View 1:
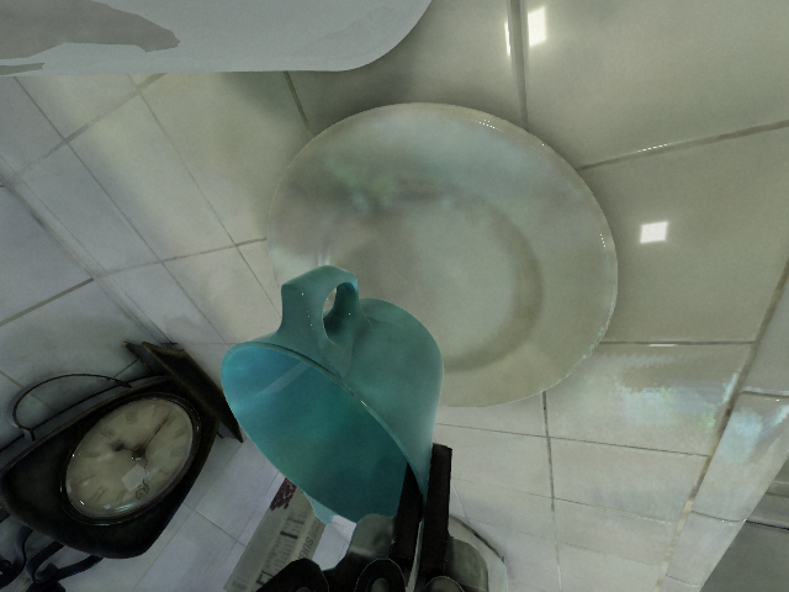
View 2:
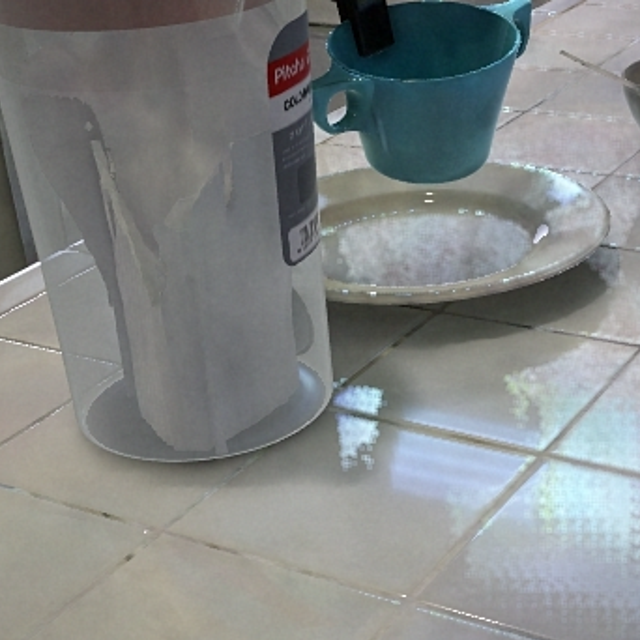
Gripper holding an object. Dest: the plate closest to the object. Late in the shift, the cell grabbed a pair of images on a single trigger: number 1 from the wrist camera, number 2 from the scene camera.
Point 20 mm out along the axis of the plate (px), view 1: (405, 325)
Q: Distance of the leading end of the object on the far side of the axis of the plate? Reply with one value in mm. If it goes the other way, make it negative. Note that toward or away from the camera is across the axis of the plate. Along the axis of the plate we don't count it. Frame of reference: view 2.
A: -0.8
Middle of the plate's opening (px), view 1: (415, 304)
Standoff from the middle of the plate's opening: 35.6 mm
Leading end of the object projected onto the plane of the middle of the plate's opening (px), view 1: (405, 310)
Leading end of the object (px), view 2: (429, 155)
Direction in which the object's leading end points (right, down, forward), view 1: [0.45, -0.47, 0.76]
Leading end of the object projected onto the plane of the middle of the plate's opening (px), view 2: (433, 219)
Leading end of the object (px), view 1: (386, 348)
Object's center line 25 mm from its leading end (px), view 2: (427, 111)
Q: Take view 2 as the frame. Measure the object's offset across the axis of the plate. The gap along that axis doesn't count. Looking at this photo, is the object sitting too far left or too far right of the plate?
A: It's sitting too far right.
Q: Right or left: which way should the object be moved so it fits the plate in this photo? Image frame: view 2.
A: left
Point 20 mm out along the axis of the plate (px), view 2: (414, 184)
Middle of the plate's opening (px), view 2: (416, 219)
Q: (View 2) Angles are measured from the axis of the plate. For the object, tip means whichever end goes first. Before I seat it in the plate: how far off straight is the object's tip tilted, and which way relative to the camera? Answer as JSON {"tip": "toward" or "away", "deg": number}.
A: {"tip": "away", "deg": 9.5}
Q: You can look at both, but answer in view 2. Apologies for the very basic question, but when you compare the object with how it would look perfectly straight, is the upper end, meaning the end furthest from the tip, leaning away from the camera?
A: No
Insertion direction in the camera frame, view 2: [0.06, 0.87, 0.49]
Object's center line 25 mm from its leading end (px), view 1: (363, 379)
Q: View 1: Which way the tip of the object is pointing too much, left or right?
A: It points too much to the right.
